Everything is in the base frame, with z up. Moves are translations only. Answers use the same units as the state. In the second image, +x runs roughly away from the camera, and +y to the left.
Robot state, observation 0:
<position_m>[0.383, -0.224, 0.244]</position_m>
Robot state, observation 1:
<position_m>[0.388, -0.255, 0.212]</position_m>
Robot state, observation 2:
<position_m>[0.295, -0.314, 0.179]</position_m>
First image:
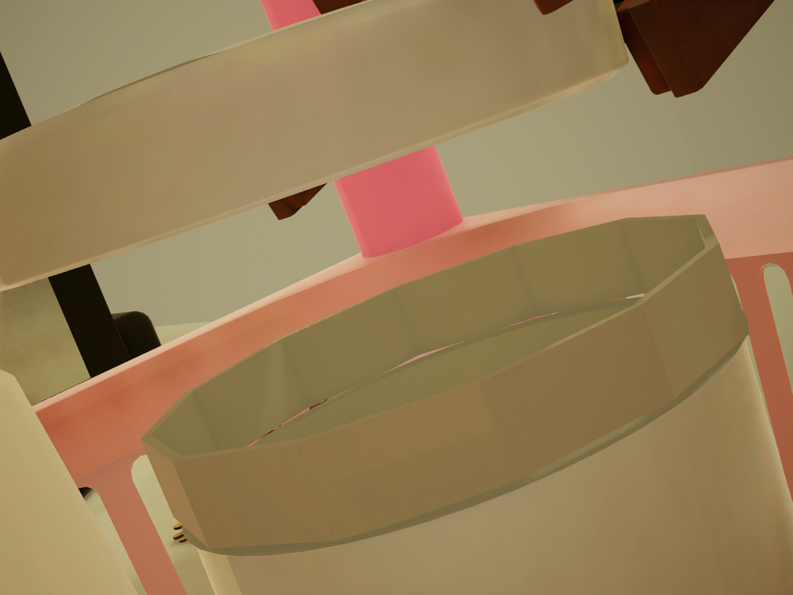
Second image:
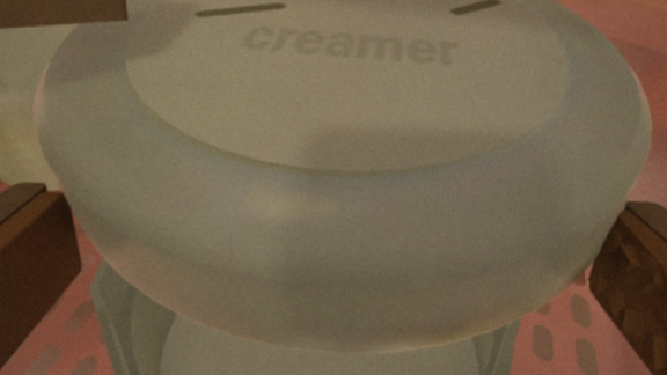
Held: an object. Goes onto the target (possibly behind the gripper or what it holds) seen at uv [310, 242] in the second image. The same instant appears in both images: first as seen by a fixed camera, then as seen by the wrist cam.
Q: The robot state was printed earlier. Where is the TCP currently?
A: [0.295, -0.314, 0.179]

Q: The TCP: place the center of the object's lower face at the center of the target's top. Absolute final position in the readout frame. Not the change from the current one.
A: [0.288, -0.309, 0.155]

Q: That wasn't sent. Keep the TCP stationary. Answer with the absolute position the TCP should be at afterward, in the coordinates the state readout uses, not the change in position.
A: [0.295, -0.314, 0.179]
